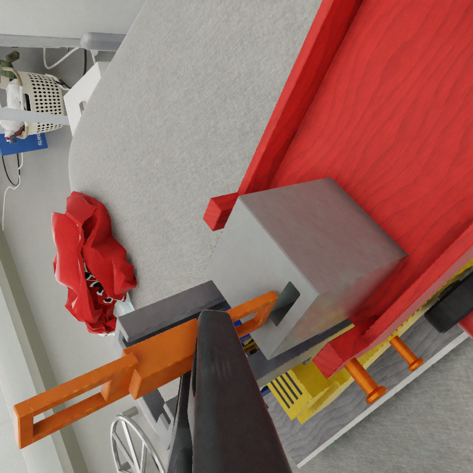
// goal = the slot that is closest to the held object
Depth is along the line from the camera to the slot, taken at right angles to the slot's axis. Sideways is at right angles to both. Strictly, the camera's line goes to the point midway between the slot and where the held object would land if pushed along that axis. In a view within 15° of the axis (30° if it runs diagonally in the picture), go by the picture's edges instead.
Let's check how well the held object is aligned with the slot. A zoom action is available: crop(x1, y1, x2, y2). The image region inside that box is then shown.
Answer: crop(80, 213, 340, 473)
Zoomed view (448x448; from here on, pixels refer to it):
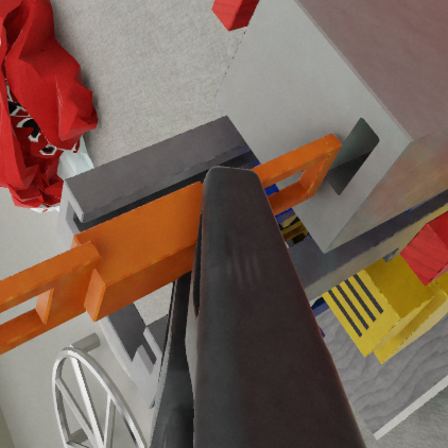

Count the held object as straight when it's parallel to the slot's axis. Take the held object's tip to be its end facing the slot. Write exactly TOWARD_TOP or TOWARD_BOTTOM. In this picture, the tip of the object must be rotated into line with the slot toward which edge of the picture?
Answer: TOWARD_BOTTOM

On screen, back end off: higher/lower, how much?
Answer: Lower, 2°

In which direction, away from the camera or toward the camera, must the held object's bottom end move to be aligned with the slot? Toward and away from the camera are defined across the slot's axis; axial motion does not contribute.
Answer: toward

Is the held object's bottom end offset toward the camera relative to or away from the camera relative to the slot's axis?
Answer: away

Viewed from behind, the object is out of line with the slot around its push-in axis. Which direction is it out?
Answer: Counterclockwise

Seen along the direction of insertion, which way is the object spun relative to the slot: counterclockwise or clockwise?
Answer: It's spun counterclockwise.

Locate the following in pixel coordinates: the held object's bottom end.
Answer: x=323, y=164

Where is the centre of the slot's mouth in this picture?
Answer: x=349, y=157

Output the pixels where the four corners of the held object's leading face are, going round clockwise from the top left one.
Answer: x=332, y=131, x=343, y=144, x=314, y=196, x=304, y=184

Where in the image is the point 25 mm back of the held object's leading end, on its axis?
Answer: x=211, y=218

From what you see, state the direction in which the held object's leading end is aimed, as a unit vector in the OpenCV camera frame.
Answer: [0.75, -0.24, 0.62]

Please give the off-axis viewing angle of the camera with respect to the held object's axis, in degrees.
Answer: 52°

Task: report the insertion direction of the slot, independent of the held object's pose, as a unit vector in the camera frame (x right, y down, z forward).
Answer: [0.77, -0.21, 0.61]

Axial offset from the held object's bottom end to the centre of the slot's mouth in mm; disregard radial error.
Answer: 1 mm

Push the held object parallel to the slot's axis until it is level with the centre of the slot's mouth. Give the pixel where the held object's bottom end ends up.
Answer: x=327, y=163

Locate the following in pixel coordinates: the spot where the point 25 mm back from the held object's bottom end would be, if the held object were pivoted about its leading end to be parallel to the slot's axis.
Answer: x=209, y=214
